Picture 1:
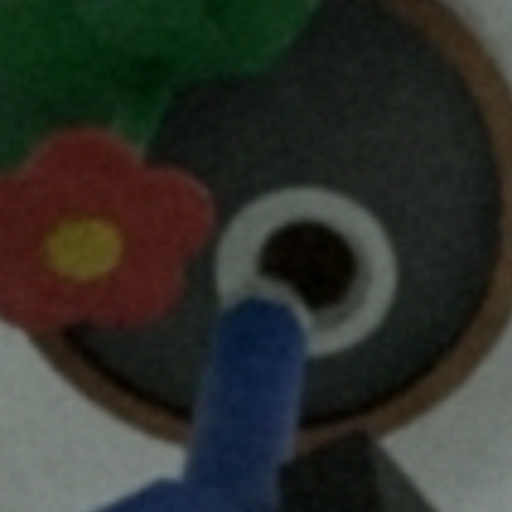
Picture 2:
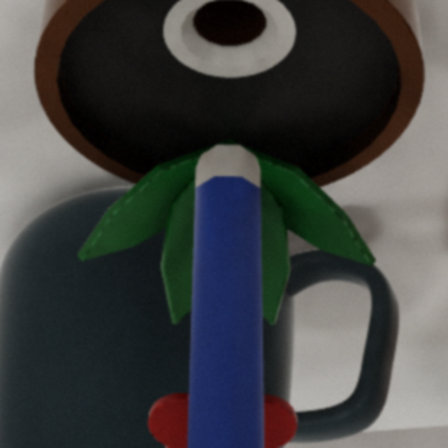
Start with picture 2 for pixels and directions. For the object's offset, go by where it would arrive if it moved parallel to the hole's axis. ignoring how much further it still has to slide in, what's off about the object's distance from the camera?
it's too far
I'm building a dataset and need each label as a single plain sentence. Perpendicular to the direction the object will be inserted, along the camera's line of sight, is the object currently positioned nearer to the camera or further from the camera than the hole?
It is positioned further from the camera.
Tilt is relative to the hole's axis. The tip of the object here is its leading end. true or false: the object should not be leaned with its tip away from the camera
true
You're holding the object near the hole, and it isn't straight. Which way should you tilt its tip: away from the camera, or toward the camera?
toward
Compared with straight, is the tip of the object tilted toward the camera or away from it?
The tip is tilted 3° away from the camera.
